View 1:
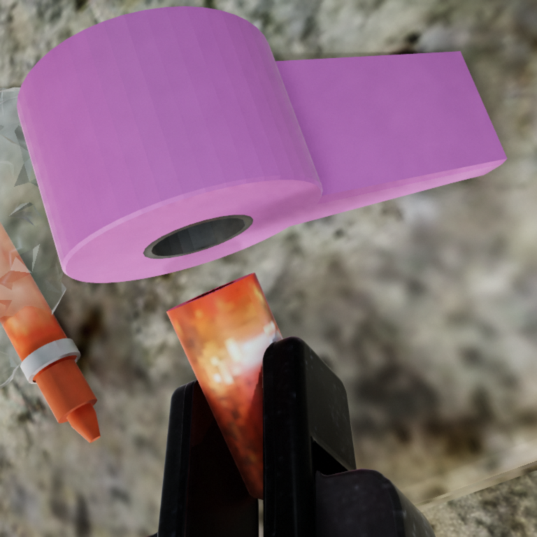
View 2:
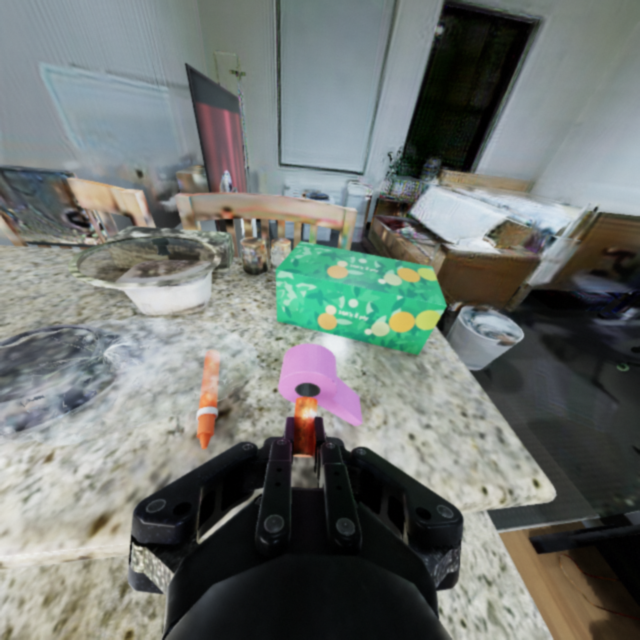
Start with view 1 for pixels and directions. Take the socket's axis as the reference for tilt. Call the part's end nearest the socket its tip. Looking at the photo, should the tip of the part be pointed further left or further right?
It should be pointed further right.
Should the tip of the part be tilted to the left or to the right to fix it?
The tip should be tilted to the right.
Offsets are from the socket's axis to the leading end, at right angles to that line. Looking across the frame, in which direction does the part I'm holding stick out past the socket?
To the left.
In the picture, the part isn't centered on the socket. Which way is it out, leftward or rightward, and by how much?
Leftward, 1.1 mm
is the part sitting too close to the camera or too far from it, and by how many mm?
too close to the camera, 1.6 mm
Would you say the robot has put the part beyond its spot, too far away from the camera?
No
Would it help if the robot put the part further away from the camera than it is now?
Yes
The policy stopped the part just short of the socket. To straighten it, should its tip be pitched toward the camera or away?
Its tip should be pitched away from the camera.
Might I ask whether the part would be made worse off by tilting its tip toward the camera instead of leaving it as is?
Yes
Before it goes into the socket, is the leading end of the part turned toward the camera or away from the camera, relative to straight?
toward
